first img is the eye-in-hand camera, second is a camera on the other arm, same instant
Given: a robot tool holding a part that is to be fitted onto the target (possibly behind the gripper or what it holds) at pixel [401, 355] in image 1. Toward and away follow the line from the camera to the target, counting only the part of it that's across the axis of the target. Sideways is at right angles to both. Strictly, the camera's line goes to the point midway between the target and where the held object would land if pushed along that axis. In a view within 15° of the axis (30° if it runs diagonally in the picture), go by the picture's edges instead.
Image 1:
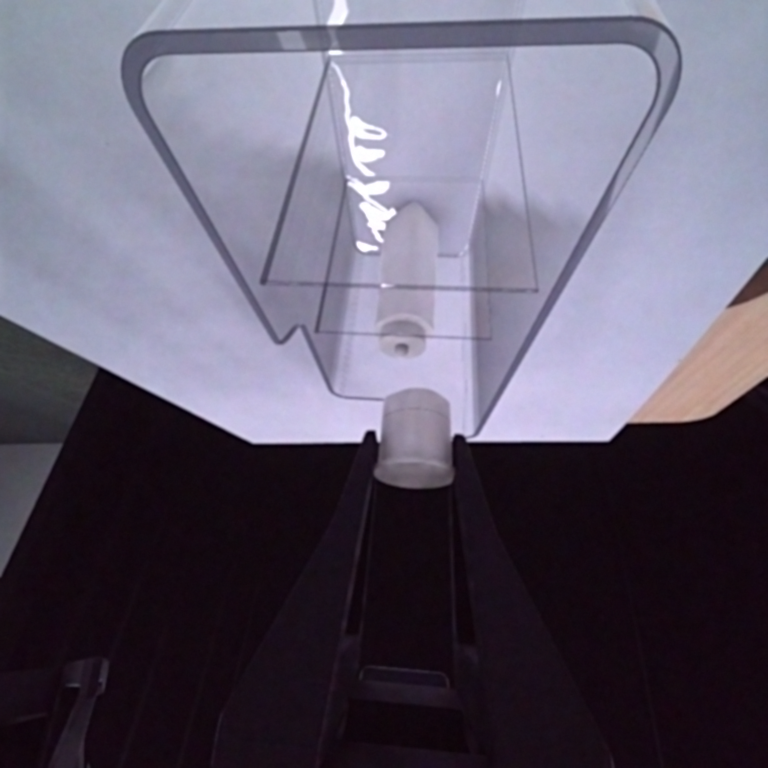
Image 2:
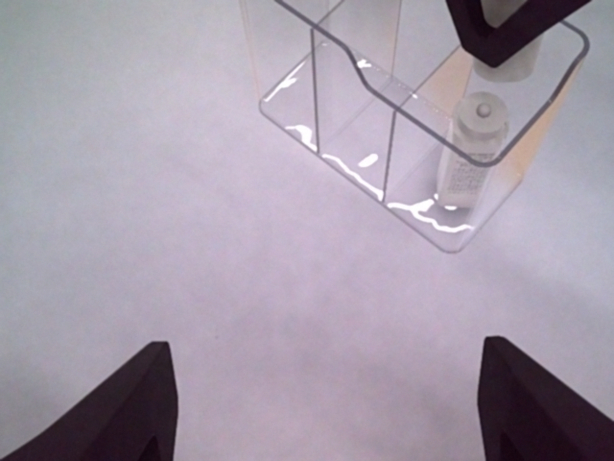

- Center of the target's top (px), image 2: (485, 106)
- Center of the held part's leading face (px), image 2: (503, 58)
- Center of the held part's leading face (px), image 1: (416, 405)
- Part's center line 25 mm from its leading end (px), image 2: (512, 7)
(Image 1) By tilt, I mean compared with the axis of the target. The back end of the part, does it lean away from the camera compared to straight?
No
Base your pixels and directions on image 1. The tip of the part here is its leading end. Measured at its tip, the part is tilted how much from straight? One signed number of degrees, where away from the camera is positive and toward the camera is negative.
+6°
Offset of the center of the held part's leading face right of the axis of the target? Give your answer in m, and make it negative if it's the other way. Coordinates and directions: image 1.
0.0068
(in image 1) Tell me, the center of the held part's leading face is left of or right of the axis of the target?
Right
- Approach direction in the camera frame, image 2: [0.03, 0.40, 0.91]
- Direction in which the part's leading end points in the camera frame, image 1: [0.07, -0.85, 0.53]
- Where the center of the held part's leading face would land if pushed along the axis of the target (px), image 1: (418, 353)
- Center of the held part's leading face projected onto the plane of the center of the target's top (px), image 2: (491, 92)
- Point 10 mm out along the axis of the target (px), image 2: (490, 91)
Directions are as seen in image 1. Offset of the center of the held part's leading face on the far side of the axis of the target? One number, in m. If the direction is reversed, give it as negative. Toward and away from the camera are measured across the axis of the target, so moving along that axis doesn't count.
-0.0020
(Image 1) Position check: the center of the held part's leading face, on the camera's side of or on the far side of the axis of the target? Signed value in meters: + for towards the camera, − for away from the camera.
0.0020
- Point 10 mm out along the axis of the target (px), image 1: (399, 378)
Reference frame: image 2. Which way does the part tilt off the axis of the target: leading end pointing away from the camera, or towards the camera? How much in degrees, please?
Towards, 3°
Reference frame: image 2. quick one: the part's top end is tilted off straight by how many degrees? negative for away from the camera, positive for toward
-3°
